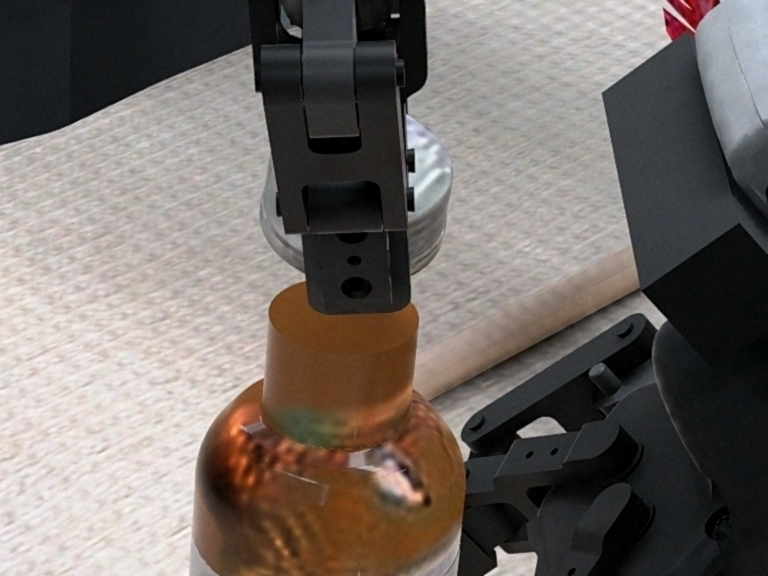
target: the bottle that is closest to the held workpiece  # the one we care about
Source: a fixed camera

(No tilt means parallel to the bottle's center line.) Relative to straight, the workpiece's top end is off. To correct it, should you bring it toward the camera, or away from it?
away

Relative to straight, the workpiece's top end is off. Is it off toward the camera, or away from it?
toward

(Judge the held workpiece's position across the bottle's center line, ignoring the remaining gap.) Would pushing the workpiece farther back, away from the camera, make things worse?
No

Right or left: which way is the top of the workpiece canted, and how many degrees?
Right, 4 degrees

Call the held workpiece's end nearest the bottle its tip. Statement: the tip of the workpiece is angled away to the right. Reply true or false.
false

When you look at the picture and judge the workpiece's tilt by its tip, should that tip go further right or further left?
The tip should go further right.
